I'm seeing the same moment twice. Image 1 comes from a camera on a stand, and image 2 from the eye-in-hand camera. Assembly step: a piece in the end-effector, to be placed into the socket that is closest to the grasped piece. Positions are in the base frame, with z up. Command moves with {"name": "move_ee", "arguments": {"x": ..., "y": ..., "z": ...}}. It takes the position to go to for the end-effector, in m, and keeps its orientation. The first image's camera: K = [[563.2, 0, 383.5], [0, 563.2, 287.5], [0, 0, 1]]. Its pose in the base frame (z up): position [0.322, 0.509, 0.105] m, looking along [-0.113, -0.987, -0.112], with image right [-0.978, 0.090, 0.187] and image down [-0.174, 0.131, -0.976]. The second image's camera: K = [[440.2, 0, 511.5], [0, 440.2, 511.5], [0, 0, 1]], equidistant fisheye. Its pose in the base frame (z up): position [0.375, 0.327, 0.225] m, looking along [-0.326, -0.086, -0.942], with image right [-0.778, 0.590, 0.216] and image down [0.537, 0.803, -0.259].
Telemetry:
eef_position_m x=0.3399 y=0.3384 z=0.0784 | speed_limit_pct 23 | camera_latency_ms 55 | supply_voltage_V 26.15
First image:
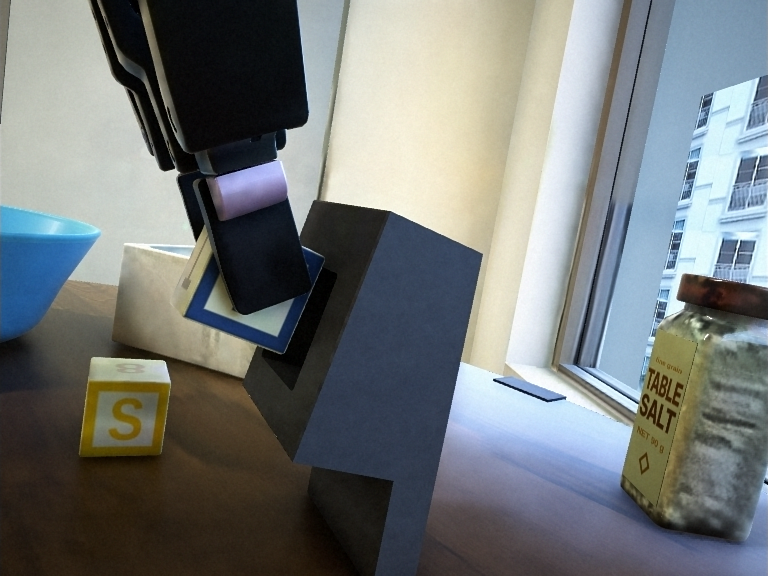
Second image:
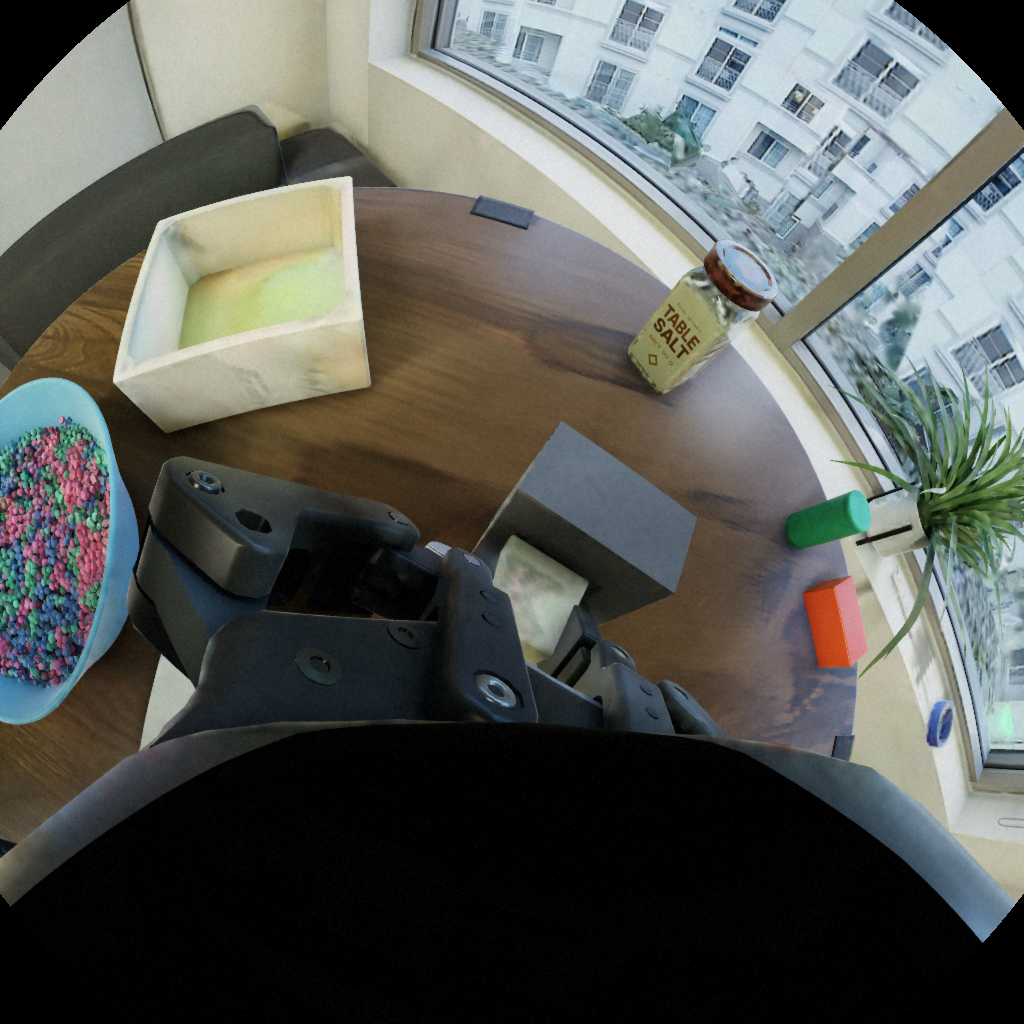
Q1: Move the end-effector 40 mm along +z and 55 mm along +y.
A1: {"name": "move_ee", "arguments": {"x": 0.3399, "y": 0.3934, "z": 0.1184}}
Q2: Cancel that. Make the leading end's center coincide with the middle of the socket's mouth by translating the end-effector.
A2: {"name": "move_ee", "arguments": {"x": 0.3371, "y": 0.3400, "z": 0.0733}}
